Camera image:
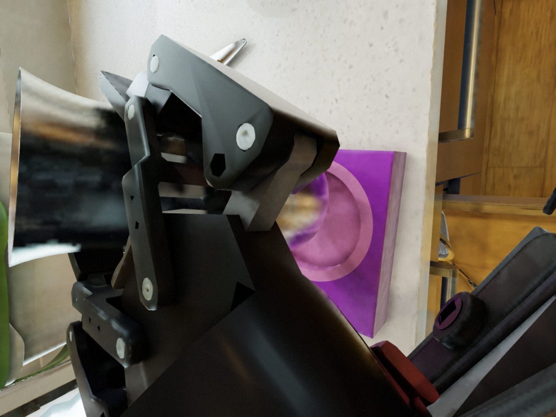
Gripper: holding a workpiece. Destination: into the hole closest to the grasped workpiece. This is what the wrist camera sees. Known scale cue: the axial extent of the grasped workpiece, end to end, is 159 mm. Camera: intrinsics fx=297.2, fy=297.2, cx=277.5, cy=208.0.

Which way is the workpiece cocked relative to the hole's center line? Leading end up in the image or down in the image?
down
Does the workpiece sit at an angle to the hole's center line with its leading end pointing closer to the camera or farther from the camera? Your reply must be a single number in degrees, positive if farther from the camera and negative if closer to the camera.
-6.2
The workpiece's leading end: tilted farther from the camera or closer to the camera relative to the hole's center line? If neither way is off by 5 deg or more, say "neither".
closer
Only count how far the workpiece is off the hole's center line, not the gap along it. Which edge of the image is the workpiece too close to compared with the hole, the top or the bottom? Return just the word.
top
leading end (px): (288, 198)
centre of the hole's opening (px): (309, 220)
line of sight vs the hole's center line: 33.4 deg
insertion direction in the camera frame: [0.61, -0.12, 0.78]
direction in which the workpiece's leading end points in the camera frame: [0.72, 0.04, 0.69]
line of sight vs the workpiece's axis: 44.2 deg
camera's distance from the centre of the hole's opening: 24.6 cm
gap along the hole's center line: 21.7 mm
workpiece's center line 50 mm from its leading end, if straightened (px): (242, 206)
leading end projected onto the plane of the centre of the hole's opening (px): (304, 196)
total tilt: 12.2 deg
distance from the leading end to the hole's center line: 20.0 mm
